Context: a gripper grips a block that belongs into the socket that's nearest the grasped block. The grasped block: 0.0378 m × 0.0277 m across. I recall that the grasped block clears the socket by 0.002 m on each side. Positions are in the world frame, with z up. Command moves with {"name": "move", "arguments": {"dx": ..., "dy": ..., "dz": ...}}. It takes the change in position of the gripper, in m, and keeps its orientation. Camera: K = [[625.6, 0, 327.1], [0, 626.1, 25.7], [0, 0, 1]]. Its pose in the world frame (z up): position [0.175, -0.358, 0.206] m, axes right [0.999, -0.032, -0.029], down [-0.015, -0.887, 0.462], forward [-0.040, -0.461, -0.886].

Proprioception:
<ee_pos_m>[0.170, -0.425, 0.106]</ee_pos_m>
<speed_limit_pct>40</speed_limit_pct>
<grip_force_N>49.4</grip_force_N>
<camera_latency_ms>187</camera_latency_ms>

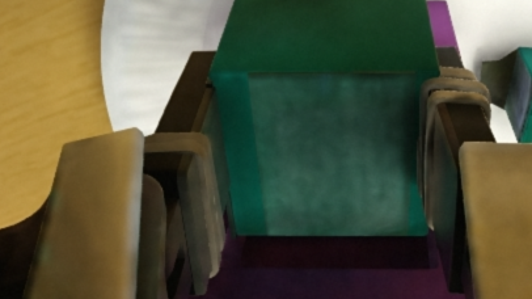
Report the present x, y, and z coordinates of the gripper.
[0.170, -0.425, 0.106]
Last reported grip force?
49.4 N
